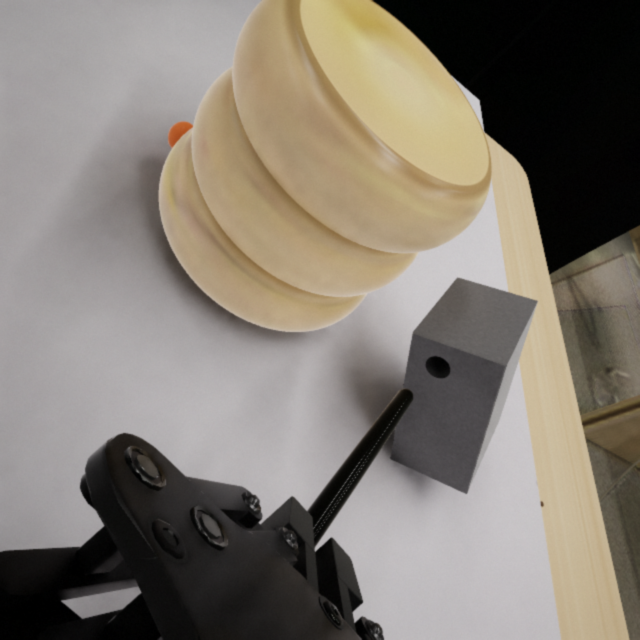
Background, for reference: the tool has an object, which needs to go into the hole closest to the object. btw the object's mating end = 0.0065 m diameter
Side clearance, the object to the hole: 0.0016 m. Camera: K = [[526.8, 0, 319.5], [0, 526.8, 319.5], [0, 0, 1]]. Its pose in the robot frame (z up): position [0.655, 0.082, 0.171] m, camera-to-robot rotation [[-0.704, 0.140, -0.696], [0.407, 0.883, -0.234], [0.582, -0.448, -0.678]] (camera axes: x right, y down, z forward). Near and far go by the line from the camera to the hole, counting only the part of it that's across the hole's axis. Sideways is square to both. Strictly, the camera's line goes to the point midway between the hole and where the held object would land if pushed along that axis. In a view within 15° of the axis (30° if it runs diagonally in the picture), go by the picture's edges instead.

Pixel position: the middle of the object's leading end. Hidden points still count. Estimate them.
(408, 392)

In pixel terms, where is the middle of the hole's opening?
(437, 367)

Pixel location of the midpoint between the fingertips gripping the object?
(297, 544)

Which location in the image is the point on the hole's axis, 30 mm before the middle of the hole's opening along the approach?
(406, 413)

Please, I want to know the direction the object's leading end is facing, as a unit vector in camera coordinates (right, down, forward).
[0.51, -0.44, 0.74]

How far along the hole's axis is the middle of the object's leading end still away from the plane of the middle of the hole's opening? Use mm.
25.0 mm

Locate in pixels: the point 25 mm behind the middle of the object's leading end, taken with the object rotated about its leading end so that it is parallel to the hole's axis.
(376, 437)

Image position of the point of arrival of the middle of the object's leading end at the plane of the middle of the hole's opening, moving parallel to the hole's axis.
(434, 355)

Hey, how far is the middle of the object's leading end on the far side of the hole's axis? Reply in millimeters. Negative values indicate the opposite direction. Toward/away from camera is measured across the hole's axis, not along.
-3.8

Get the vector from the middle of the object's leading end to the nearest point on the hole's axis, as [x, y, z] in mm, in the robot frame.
[-1.7, 4.4, -2.2]

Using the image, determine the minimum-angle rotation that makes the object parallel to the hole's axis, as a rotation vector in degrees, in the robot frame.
[0, 0, 0]

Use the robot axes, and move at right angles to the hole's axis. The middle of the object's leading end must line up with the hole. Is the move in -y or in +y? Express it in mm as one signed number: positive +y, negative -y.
4.4

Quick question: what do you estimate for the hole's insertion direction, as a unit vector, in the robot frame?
[-0.93, -0.36, 0.00]

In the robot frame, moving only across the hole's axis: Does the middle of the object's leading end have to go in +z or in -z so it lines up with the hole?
-z
